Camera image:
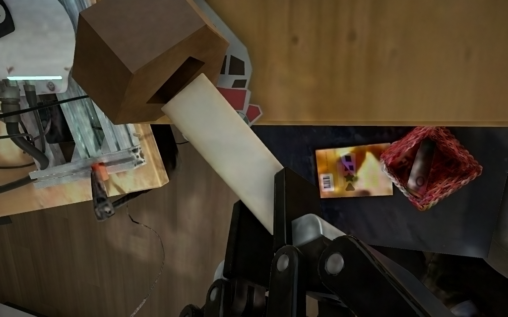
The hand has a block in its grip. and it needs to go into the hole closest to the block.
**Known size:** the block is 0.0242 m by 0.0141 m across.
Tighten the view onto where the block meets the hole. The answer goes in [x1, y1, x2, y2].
[120, 40, 320, 240]
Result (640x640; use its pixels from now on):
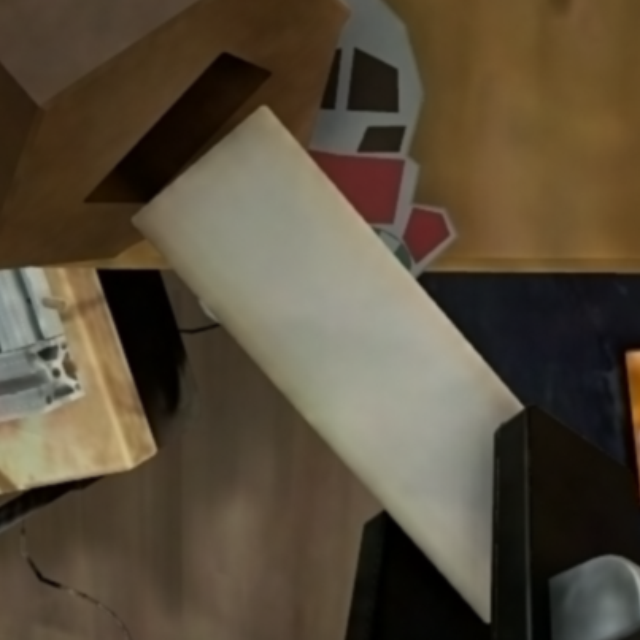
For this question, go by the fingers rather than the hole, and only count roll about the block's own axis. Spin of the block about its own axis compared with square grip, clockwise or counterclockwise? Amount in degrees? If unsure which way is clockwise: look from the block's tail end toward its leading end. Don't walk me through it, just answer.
33° clockwise
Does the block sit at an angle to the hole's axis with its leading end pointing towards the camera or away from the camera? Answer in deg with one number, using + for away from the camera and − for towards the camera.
-3
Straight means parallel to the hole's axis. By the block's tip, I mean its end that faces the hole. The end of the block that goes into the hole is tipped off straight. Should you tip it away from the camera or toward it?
away
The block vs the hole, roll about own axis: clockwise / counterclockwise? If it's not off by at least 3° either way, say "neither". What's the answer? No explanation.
Clockwise
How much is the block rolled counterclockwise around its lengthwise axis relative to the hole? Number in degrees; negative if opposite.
-14
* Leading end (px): [206, 169]
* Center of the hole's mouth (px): [181, 135]
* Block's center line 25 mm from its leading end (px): [322, 302]
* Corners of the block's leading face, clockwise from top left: [127, 219], [263, 101], [277, 125], [155, 229]
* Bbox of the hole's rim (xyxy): [80, 50, 273, 203]
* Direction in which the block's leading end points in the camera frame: [-0.65, -0.76, -0.08]
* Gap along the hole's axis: 6 mm
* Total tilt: 3°
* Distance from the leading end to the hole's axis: 1 mm
